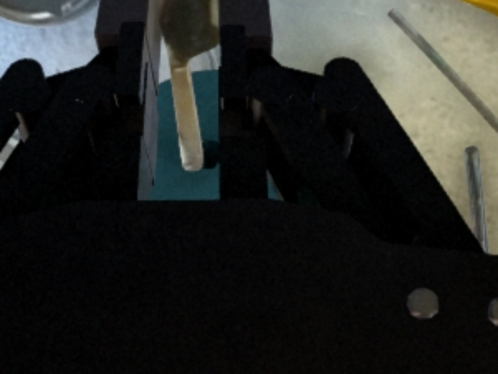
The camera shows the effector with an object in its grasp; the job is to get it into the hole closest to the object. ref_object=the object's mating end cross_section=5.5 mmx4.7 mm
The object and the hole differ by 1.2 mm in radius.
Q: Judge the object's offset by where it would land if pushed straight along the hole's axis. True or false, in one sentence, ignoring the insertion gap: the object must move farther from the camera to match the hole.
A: True, it must move farther from the camera.

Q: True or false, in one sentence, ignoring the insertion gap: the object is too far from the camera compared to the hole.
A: False, it is not too far from the camera.

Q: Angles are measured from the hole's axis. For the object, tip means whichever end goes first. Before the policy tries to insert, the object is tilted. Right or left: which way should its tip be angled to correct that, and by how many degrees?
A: Right, 5 degrees

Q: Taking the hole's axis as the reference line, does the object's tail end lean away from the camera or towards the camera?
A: Away

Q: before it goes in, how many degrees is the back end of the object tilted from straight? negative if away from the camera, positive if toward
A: -3°

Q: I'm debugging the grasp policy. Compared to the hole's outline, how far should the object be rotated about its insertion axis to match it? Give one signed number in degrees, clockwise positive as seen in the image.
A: 19°

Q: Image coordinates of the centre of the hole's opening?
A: (205, 153)

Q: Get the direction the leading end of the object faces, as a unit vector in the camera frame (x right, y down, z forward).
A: [0.07, 0.66, 0.75]

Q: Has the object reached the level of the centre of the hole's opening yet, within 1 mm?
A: Yes

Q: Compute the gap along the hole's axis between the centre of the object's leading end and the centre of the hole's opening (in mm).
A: 0.4 mm

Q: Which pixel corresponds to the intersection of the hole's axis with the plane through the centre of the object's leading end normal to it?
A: (205, 153)

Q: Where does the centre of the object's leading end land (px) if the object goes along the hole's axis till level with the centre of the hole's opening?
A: (193, 163)

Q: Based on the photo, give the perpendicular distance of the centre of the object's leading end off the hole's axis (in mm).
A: 3.8 mm
